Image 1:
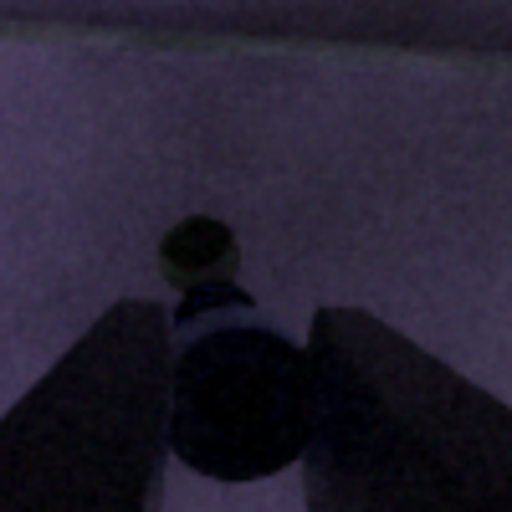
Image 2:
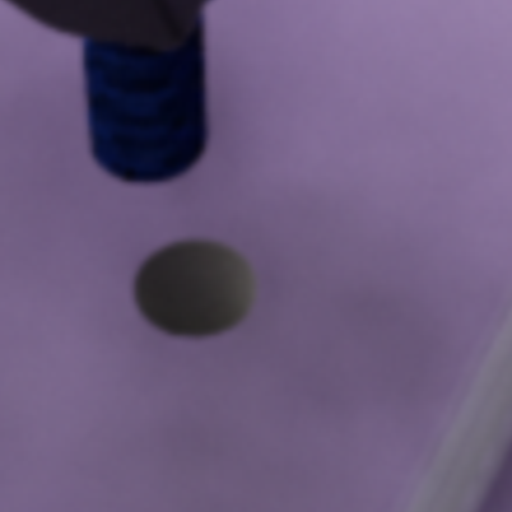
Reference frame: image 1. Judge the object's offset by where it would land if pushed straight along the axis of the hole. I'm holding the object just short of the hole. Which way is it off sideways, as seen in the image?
Right.

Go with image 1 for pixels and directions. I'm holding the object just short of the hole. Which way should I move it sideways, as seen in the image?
Left.

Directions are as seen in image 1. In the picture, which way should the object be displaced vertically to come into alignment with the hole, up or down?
Up

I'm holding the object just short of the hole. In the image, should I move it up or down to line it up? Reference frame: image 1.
up

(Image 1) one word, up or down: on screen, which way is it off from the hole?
down
